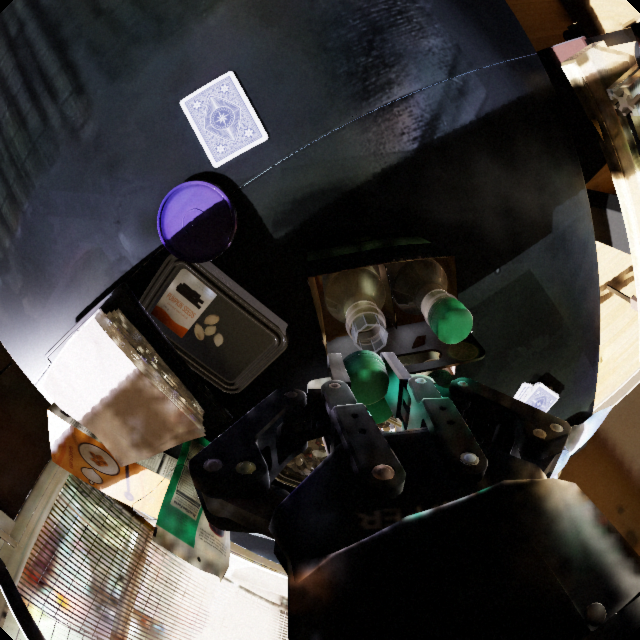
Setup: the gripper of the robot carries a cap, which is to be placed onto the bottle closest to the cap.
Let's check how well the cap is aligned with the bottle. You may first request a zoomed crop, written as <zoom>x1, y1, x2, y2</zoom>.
<zoom>290, 290, 400, 400</zoom>
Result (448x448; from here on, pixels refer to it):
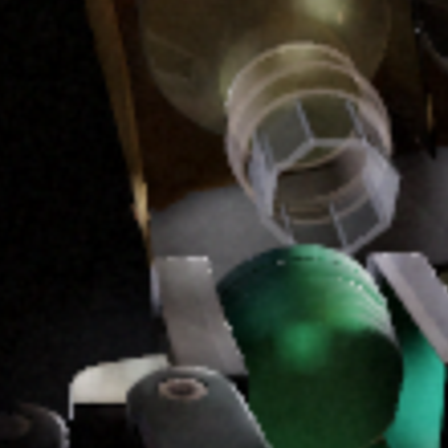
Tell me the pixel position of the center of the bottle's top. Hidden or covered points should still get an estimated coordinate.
[330, 199]
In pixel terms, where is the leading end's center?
[290, 319]
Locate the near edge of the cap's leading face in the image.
[267, 249]
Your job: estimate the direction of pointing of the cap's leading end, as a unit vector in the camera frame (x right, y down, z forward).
[-0.06, -0.47, 0.88]
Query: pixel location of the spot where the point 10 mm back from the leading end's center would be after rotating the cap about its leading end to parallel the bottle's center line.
[301, 363]
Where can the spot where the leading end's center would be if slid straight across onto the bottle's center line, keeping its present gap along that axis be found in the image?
[348, 251]
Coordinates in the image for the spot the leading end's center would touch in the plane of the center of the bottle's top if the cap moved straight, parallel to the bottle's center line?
[276, 265]
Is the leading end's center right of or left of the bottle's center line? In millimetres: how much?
left, 10.3 mm
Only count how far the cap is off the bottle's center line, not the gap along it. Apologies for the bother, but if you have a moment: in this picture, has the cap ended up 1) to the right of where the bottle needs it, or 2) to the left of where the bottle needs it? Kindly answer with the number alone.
2
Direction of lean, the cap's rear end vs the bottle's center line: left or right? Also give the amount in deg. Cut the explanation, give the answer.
right, 1 degree
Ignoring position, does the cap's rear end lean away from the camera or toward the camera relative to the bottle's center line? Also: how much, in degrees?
away, 2 degrees
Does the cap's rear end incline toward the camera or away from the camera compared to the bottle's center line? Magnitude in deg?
away, 2 degrees
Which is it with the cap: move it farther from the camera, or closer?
Move it closer to the camera, 8.1 mm.
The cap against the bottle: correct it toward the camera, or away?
toward the camera
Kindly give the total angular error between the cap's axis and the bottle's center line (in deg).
2 degrees
